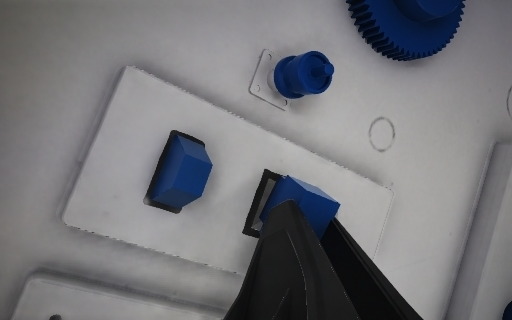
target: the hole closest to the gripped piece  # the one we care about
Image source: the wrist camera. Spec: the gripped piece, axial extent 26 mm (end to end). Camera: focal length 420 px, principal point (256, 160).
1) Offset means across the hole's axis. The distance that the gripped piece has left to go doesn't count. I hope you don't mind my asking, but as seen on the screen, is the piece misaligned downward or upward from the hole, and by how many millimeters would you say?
Upward, 3.1 mm
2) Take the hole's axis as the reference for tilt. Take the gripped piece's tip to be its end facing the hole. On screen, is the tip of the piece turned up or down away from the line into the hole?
up
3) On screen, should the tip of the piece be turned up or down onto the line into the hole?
down
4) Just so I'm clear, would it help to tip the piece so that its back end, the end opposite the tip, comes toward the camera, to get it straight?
No
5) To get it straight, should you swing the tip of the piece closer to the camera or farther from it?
closer
